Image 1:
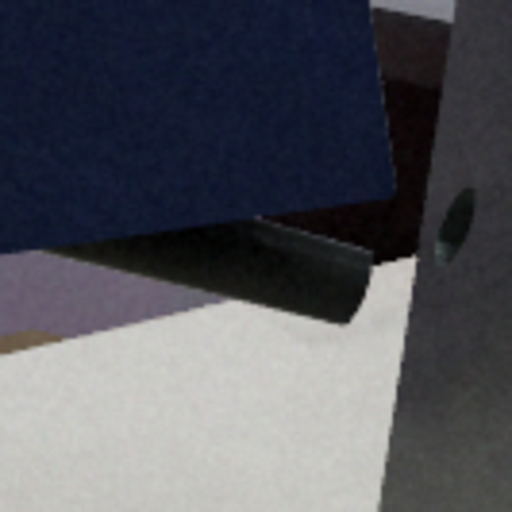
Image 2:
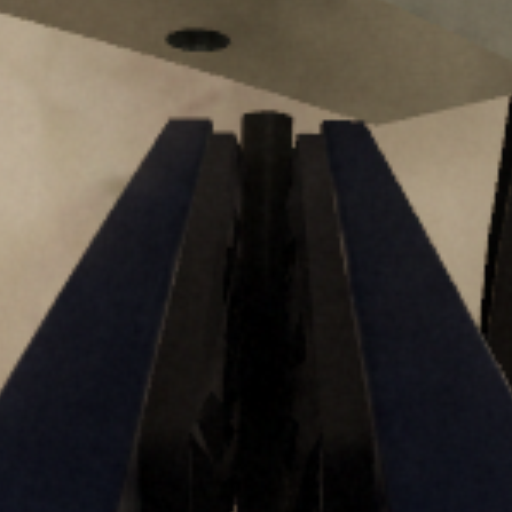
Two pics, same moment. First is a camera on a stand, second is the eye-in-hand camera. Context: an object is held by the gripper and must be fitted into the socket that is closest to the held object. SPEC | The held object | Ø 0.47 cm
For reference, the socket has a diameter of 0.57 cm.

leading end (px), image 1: (355, 288)
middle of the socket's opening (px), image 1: (455, 226)
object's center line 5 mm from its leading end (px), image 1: (265, 264)
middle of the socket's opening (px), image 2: (198, 40)
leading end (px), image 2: (267, 118)
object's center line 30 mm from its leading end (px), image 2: (262, 453)
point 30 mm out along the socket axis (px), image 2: (184, 383)
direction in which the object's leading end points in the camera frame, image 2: [0.01, -1.00, 0.08]
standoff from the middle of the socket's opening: 5.8 mm
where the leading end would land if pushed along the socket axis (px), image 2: (269, 58)
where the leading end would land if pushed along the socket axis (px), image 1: (450, 314)
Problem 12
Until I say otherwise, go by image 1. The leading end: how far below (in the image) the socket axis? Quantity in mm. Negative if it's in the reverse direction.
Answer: 5.5
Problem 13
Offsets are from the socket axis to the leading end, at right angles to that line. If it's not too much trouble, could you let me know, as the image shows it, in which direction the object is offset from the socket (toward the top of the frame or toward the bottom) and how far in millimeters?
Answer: Toward the bottom of the frame, 5.5 mm
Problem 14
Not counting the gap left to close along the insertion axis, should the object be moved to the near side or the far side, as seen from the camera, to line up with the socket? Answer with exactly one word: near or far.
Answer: far
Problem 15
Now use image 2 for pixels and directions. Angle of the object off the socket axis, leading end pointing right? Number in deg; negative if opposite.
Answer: -1
